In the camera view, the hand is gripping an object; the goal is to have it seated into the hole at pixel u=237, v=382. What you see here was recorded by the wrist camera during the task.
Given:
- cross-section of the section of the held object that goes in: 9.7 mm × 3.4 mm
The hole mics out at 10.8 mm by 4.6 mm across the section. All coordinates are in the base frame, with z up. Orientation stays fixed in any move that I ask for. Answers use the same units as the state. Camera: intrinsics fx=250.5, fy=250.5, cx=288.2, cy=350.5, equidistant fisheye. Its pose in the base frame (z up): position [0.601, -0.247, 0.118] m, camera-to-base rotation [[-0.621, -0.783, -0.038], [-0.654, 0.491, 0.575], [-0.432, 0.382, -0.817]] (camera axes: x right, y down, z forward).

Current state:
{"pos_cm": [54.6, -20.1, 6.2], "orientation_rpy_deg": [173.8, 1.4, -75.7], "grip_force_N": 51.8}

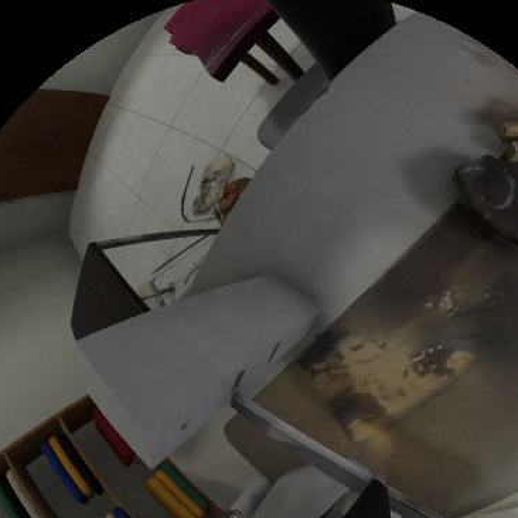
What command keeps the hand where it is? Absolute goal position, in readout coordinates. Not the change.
[54.6, -20.1, 6.2]
